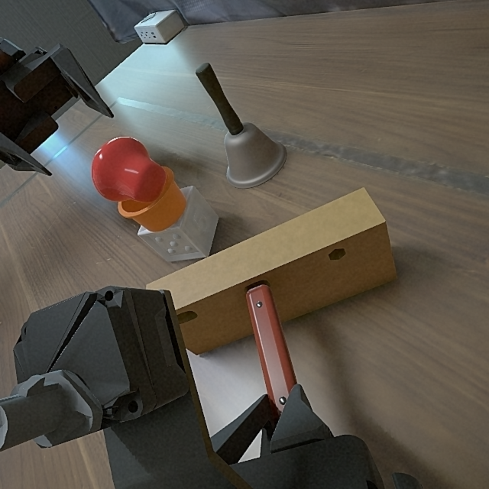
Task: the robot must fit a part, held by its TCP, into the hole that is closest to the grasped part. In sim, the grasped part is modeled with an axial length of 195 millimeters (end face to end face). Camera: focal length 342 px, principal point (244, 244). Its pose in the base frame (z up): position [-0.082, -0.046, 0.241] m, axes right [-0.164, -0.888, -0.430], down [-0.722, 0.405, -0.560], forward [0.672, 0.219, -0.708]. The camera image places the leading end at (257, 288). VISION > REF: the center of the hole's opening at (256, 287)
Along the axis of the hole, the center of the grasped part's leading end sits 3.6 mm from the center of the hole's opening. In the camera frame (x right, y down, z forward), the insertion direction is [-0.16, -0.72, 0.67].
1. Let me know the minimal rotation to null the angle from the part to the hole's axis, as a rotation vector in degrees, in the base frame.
[0, 7, 1]

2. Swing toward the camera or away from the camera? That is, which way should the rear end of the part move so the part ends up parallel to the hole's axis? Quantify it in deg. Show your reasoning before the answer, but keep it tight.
If it were straight, the part would be seen about 55° from end-on
It's seen about 63° from end-on
Its rear end leans 63 - 55 = 8° away from the camera, so its leading end points toward the camera
So: Toward, 8°

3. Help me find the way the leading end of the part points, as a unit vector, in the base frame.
[0.99, -0.03, 0.13]

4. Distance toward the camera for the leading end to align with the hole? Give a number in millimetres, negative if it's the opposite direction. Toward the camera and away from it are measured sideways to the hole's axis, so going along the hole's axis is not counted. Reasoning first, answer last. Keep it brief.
Leading end at (257, 288), hole at (256, 287)
Gap along the axis ≈ 3.6 mm
Pushed straight in, it lands at (256, 283)
Its miss has a component of 3.5 px toward the camera
Scale that way ≈ 0.87 px/mm
Offset = 3.5 / 0.87 = 4.0 mm
So: -4.0

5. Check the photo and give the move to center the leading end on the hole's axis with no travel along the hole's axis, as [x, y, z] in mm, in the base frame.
[0.0, 1.5, -3.7]

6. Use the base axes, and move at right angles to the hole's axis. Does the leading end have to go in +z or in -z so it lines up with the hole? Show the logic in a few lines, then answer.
Move right ≈ -0.4 mm, along [0.00, -0.96, -0.29]
Move away from the camera ≈ 4.0 mm, along [0.00, 0.29, -0.96]
z: -0.4 × -0.29 + 4.0 × -0.96 = -3.7 mm
So: -z
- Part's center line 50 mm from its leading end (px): (276, 364)
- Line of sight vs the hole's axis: 55°
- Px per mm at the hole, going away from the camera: 0.9
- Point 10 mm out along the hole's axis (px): (259, 299)
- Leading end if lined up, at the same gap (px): (257, 291)
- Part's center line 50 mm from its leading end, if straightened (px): (274, 360)
